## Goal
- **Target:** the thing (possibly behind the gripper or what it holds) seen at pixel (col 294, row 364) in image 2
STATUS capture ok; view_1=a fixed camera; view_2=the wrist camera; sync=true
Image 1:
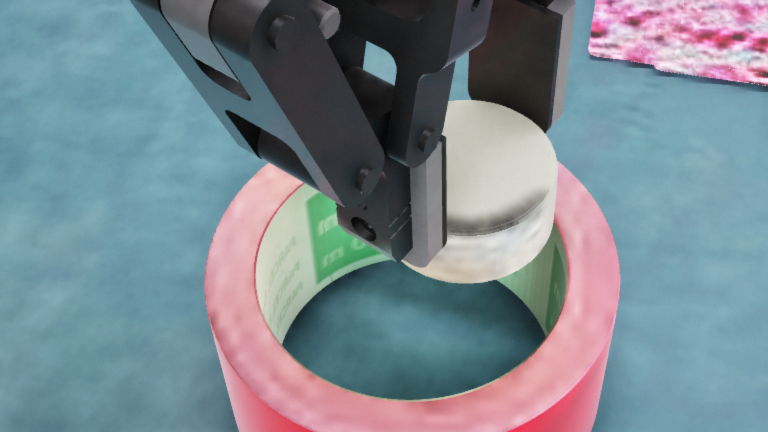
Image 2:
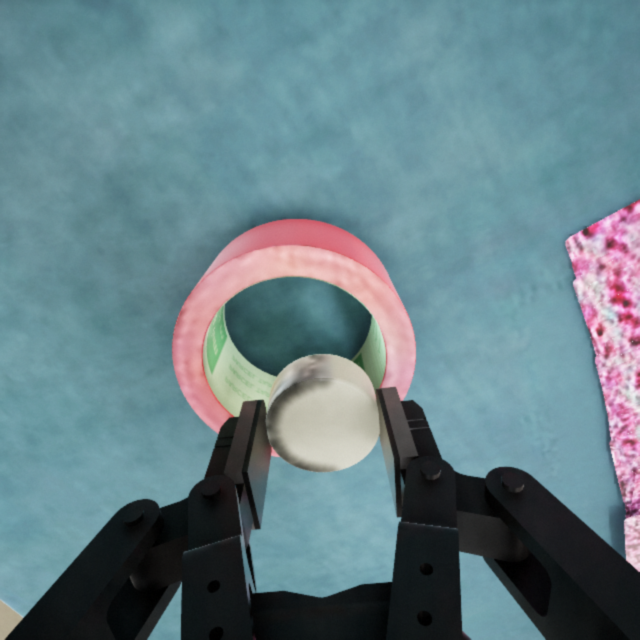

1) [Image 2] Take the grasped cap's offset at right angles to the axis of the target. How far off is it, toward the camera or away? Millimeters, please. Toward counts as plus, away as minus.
-7.1 mm
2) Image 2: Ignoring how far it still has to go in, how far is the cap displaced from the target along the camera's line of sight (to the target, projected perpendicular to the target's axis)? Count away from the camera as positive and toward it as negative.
+7.1 mm
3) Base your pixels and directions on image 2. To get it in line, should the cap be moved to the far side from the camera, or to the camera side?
To the camera side, 7.1 mm.
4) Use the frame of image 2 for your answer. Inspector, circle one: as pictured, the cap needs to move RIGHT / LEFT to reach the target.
Left
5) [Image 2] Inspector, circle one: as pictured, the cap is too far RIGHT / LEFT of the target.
Right
